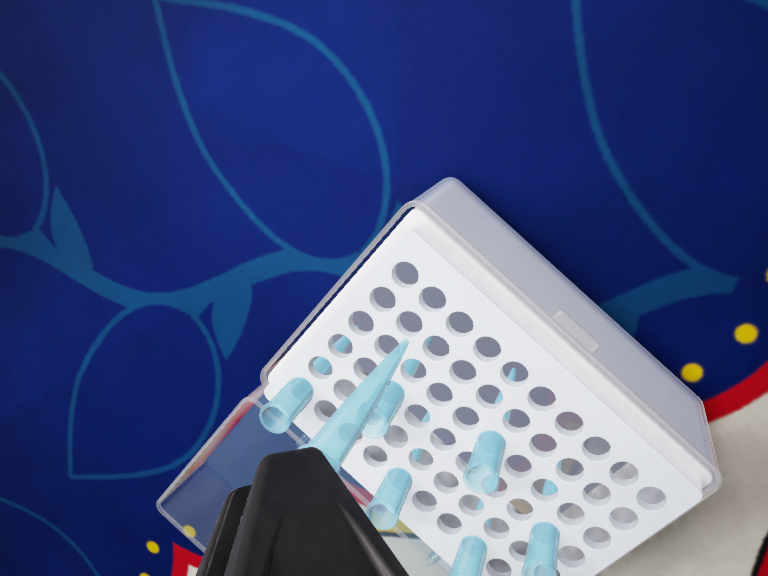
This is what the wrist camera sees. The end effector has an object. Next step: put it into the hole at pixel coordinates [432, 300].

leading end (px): (406, 341)
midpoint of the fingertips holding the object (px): (269, 472)
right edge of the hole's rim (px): (446, 301)
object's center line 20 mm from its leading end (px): (378, 380)
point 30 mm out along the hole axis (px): (403, 340)
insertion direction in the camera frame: [0.30, -0.32, 0.90]
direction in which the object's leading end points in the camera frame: [0.33, -0.36, 0.88]
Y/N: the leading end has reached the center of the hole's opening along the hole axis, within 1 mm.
no
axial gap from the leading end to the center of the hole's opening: 37.5 mm
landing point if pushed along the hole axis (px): (442, 291)
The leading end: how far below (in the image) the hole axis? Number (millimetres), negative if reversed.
-3.1
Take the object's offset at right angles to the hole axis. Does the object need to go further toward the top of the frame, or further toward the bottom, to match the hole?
Further toward the bottom
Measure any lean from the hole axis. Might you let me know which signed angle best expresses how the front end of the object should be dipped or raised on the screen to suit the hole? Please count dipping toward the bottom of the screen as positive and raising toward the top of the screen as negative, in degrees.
+3°
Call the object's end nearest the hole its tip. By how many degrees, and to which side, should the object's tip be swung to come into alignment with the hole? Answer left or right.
2 degrees, left
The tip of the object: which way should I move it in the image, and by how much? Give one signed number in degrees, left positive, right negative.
2°
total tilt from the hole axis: 3 deg
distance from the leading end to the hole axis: 4.2 mm
